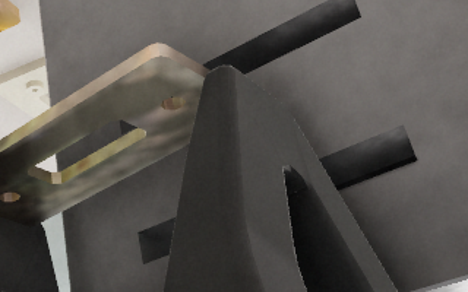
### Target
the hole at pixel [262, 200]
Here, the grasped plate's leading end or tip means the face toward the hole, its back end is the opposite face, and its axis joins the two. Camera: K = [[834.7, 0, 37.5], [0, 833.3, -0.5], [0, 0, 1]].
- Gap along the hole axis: 21.4 mm
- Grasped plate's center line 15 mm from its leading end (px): (61, 137)
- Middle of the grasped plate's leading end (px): (131, 168)
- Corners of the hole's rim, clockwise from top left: (137, 232), (403, 124), (417, 160), (143, 264)
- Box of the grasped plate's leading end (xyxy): [29, 95, 257, 228]
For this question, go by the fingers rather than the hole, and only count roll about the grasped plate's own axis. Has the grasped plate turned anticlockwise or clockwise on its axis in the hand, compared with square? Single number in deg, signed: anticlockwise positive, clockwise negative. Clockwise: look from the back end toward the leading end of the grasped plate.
1.6
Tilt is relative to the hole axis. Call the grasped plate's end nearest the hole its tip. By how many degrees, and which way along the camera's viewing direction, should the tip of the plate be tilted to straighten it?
4.3° away from the camera
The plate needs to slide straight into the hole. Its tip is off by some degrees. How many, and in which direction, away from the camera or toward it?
4.3 degrees, toward the camera.
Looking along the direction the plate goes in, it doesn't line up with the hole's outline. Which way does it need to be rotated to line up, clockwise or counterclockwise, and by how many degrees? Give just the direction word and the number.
clockwise 1.7
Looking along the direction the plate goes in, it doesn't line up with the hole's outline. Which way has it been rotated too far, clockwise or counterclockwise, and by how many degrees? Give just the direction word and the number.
counterclockwise 1.7
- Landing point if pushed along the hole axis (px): (211, 200)
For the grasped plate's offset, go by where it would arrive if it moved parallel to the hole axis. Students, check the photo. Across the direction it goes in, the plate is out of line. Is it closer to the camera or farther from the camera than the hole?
Farther
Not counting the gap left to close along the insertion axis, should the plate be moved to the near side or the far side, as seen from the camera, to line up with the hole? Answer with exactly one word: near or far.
near
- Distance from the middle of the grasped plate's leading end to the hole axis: 9.6 mm
